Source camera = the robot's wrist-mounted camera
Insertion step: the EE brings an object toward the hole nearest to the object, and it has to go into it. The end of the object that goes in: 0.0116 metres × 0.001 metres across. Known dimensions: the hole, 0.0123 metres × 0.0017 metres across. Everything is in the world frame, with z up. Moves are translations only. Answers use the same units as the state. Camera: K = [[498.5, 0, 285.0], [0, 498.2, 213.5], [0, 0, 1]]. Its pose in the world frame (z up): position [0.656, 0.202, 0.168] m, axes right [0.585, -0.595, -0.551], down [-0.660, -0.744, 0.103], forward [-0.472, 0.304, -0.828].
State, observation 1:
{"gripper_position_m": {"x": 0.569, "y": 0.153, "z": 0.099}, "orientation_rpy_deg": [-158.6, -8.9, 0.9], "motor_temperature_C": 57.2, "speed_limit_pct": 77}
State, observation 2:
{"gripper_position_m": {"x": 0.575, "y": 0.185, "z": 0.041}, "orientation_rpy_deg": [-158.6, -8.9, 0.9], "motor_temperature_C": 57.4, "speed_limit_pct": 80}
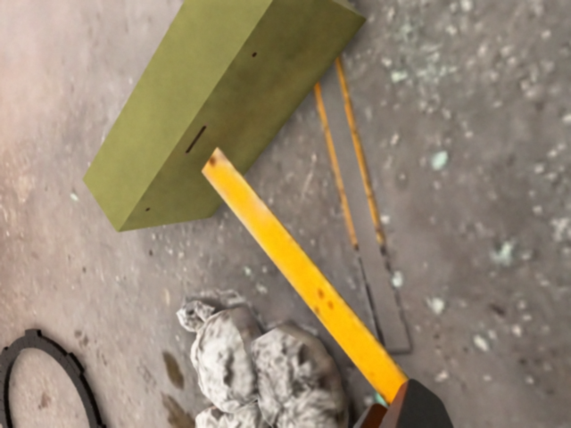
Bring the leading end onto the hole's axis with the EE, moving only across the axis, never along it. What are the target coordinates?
{"x": 0.576, "y": 0.185, "z": 0.042}

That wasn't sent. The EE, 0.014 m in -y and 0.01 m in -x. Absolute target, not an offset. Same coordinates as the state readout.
{"x": 0.565, "y": 0.171, "z": 0.041}
